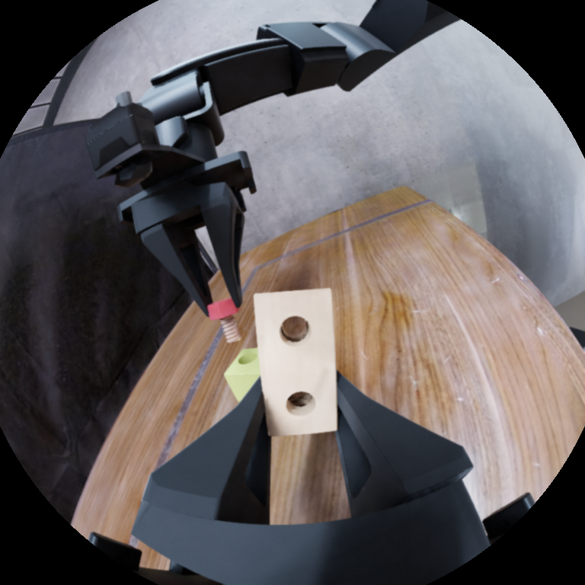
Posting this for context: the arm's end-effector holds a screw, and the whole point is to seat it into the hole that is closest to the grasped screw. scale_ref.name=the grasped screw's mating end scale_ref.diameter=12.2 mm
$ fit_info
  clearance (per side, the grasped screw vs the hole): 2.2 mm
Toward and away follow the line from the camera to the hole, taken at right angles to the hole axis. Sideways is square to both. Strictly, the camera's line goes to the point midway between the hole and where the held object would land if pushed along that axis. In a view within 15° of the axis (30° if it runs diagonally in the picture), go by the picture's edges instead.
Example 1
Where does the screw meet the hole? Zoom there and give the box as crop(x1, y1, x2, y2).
crop(180, 280, 280, 380)
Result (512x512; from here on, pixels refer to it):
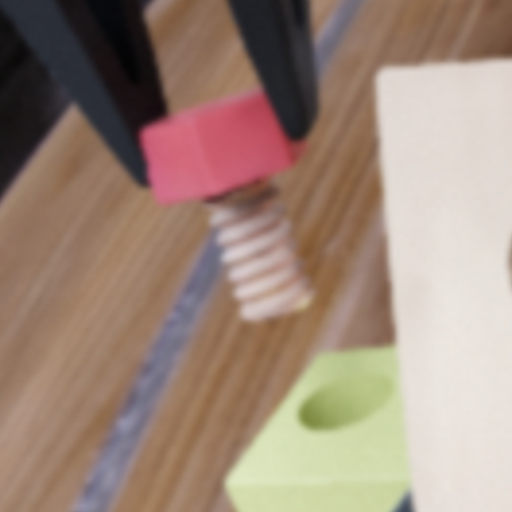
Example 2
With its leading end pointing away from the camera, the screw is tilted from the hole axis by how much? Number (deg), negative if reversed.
-8
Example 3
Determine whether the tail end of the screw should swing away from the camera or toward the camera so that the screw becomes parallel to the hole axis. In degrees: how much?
Toward, 8°
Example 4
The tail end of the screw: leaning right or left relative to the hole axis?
Right
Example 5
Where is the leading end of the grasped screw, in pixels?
(280, 309)
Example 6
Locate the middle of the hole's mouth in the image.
(345, 400)
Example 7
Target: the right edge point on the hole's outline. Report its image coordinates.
(392, 381)
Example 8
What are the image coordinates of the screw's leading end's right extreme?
(317, 296)
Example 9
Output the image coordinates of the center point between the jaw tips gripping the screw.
(231, 154)
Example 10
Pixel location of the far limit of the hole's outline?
(336, 380)
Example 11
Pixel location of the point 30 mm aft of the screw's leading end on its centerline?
(218, 126)
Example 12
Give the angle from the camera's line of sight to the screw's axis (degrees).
76°
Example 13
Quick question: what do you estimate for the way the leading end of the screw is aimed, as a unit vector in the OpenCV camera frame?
[0.28, 0.95, 0.12]
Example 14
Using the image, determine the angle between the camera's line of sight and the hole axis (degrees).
63°
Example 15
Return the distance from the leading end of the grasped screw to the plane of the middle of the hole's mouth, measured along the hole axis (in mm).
18.6 mm
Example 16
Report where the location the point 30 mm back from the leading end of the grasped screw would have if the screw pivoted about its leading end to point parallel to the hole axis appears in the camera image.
(211, 133)
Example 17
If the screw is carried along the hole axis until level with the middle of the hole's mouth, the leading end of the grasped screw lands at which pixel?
(322, 407)
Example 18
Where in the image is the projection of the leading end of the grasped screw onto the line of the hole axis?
(304, 302)
